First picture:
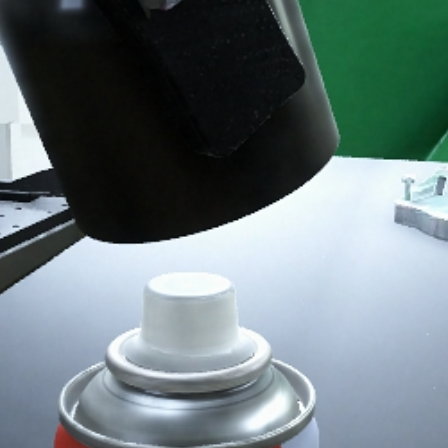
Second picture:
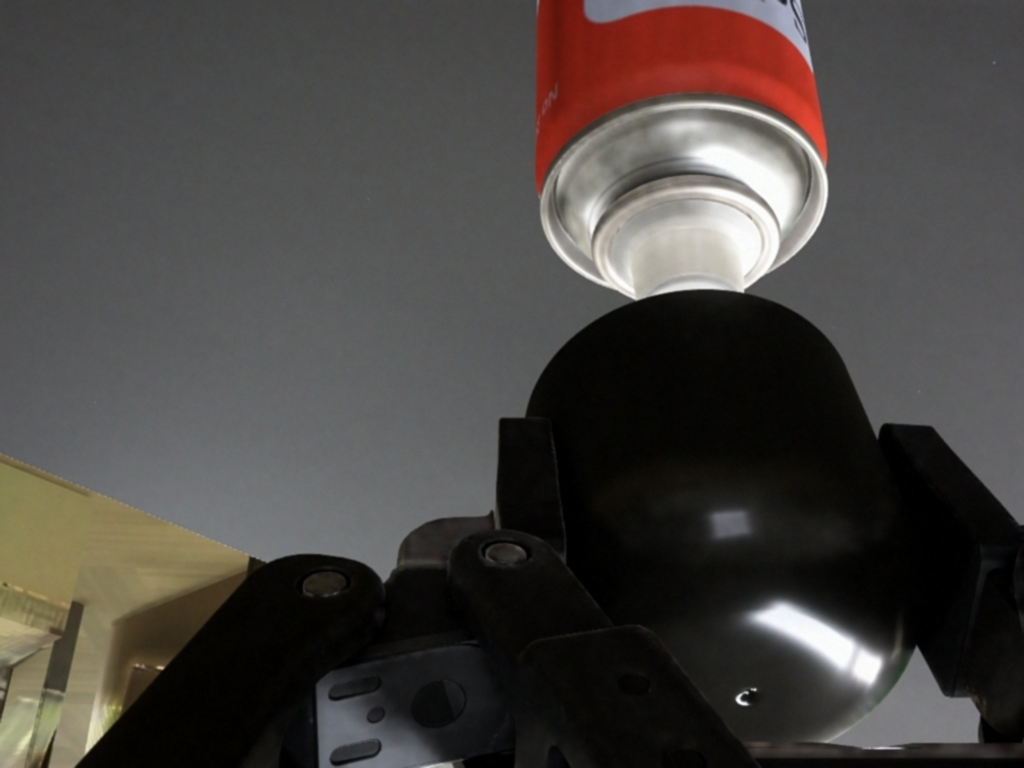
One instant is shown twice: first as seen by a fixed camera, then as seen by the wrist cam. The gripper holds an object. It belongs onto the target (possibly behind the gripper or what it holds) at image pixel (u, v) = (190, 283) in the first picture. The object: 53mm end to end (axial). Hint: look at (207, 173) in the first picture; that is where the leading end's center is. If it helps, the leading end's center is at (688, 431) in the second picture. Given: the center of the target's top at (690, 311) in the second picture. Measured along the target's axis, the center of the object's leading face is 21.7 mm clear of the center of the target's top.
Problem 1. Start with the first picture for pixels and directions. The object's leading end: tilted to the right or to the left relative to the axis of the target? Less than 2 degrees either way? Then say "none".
Right

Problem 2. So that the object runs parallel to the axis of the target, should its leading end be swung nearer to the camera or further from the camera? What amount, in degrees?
Nearer, 10.7 degrees

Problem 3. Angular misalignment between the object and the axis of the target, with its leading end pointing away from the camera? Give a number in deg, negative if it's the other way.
10.7
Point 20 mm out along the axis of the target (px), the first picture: (190, 182)
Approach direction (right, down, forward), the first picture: [-0.03, 0.98, 0.21]
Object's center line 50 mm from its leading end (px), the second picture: (744, 676)
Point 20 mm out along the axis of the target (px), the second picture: (699, 413)
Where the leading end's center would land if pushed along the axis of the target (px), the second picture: (679, 321)
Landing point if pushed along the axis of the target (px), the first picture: (206, 282)

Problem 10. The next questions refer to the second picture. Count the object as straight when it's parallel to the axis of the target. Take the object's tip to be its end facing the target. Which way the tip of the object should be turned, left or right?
It should be turned to the right.

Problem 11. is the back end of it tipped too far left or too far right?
right
